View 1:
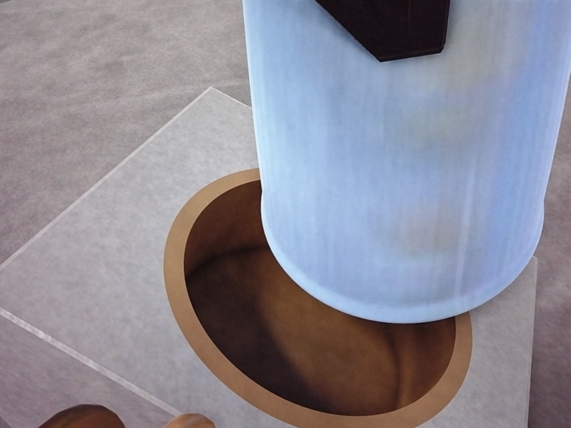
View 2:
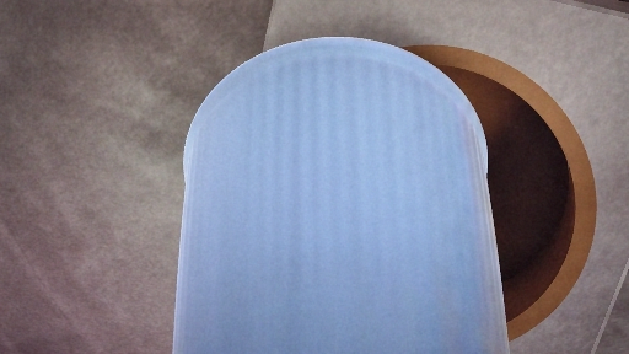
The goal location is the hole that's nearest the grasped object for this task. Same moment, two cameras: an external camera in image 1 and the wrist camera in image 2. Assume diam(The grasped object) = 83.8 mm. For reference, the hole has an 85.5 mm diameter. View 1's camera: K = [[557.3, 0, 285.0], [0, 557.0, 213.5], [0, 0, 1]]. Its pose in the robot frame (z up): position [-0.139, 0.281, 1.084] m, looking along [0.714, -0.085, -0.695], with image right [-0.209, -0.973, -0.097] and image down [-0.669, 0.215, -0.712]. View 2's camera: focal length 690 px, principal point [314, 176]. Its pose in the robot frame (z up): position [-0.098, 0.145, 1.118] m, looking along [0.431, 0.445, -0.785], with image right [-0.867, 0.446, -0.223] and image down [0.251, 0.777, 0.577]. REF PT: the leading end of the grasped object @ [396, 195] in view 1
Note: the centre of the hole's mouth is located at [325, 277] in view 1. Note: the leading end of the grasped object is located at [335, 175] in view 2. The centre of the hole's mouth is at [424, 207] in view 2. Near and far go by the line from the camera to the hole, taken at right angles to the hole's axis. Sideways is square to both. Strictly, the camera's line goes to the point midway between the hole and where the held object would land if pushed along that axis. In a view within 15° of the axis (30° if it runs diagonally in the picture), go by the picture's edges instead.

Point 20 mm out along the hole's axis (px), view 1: [351, 234]
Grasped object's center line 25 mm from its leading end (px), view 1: [398, 142]
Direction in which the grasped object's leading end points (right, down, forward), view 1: [0.14, 0.55, 0.83]
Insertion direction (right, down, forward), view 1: [-0.30, 0.67, 0.67]
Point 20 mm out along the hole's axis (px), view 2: [414, 225]
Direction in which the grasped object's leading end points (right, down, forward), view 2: [0.01, -0.59, 0.81]
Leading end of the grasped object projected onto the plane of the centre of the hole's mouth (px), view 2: [353, 161]
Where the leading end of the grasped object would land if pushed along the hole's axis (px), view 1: [368, 239]
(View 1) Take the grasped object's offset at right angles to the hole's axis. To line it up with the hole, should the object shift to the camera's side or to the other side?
the camera's side
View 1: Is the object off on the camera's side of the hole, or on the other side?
the other side
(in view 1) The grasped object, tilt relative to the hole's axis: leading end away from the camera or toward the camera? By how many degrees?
Away, 23°
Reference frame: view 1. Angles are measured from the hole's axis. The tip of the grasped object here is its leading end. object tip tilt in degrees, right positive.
17
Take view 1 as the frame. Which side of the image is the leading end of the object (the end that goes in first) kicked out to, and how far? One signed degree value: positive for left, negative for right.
-17°
